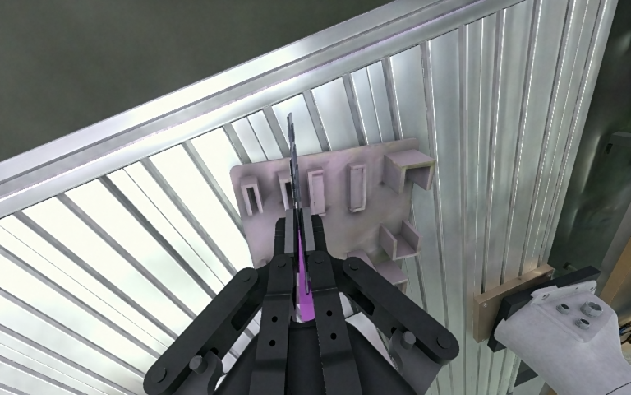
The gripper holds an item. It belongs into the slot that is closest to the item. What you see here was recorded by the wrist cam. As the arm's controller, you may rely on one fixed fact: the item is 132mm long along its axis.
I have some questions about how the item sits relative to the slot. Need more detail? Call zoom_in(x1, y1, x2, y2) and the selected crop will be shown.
zoom_in(200, 160, 380, 340)
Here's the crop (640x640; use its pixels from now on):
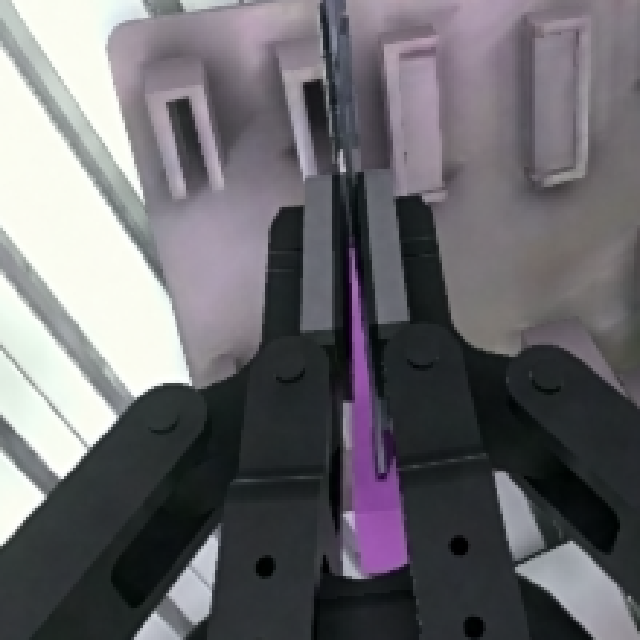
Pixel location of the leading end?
(381, 425)
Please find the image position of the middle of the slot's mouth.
(381, 427)
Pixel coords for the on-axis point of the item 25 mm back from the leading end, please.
(372, 341)
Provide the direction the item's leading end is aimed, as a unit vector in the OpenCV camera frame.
[0.07, 0.91, 0.42]
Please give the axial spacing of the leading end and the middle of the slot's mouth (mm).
7.5 mm
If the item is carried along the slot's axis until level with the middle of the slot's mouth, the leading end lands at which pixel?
(384, 447)
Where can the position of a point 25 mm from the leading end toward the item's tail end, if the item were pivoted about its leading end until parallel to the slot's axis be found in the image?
(372, 347)
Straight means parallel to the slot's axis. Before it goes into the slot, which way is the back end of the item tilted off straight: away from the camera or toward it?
The back end is tilted 4.5° away from the camera.
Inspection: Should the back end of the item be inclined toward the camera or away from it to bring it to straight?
The back end should be inclined 4.5° toward the camera.
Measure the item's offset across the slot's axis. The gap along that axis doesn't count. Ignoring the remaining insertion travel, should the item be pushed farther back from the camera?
Yes.
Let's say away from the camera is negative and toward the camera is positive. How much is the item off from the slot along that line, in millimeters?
+6.2 mm
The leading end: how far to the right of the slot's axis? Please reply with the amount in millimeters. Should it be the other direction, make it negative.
0.1
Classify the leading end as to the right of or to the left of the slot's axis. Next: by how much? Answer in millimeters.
right, 0.1 mm
